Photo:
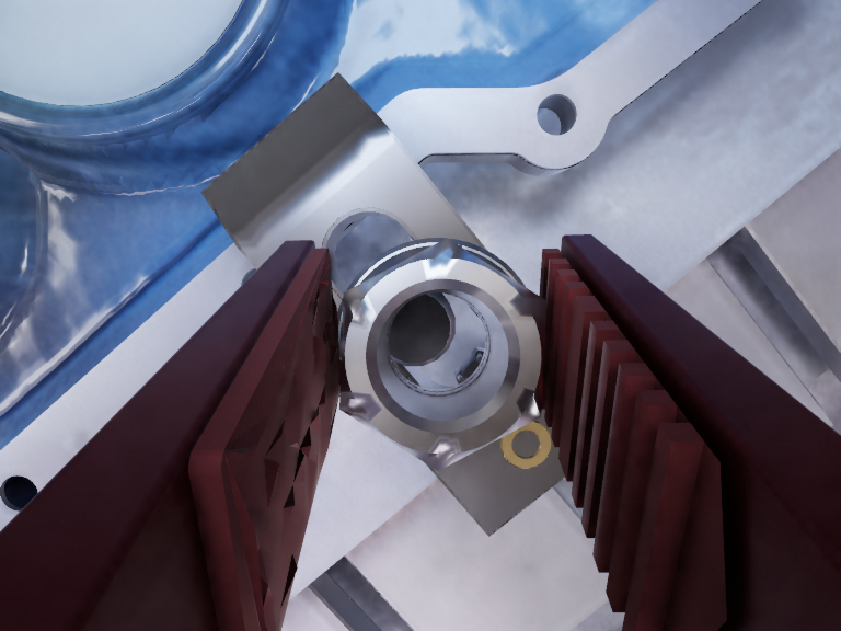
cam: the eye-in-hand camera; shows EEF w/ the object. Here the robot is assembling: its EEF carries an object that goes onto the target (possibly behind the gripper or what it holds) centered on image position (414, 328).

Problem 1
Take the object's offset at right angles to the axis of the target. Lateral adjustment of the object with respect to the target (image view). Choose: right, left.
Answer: Left
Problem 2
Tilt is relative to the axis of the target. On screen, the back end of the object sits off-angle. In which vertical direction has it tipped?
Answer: Up
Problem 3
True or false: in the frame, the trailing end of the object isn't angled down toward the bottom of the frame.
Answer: True
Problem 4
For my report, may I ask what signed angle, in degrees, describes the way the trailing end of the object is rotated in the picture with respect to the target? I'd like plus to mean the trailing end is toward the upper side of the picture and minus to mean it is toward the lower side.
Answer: +6°
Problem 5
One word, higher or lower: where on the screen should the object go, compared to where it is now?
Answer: higher
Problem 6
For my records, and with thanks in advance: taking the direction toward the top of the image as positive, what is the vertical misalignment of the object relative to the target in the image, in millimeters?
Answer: -0.7 mm
